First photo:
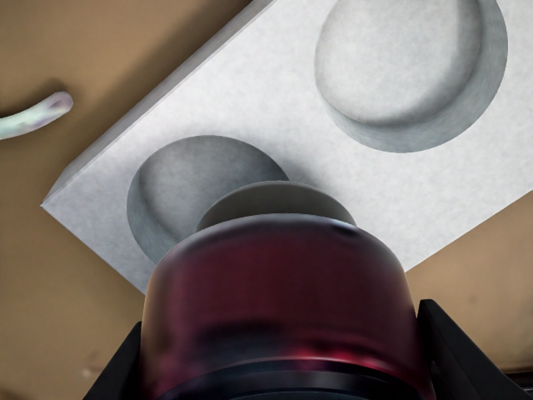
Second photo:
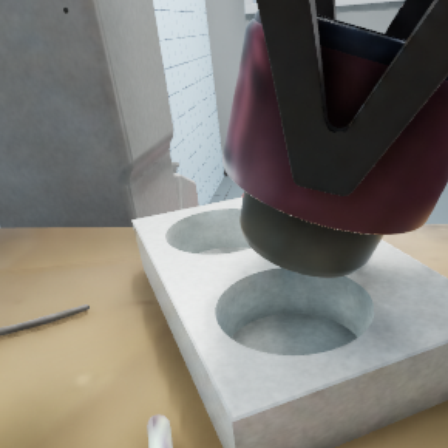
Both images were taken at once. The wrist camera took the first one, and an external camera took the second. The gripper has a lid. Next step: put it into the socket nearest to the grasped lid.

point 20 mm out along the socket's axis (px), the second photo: (293, 252)
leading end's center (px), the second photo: (302, 243)
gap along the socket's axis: 1.4 cm
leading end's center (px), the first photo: (276, 235)
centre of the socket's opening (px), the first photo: (213, 215)
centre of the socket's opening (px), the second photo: (293, 304)
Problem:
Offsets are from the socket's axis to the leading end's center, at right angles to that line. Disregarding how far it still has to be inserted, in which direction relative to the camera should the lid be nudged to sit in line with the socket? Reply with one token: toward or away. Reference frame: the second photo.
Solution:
toward
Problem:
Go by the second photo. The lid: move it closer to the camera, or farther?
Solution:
Closer
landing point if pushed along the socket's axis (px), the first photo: (274, 212)
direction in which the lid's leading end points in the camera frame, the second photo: [-0.21, 0.74, 0.63]
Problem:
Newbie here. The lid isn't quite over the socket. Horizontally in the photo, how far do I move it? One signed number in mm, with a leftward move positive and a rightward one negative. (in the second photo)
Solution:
+3 mm
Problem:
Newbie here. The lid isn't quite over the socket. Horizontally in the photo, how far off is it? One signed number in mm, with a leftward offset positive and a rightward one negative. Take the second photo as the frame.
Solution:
-3 mm
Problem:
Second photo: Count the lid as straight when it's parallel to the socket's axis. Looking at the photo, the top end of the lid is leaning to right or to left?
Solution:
right
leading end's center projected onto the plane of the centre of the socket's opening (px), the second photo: (301, 276)
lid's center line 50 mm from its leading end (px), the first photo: (285, 390)
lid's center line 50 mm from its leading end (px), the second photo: (353, 94)
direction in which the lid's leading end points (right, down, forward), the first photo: [-0.04, -0.70, 0.72]
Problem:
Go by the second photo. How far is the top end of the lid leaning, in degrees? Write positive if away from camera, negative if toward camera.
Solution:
-2.1°
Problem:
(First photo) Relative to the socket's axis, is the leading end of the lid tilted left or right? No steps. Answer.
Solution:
left
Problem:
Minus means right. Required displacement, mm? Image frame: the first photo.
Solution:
20 mm
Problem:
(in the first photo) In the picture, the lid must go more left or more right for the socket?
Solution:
More left
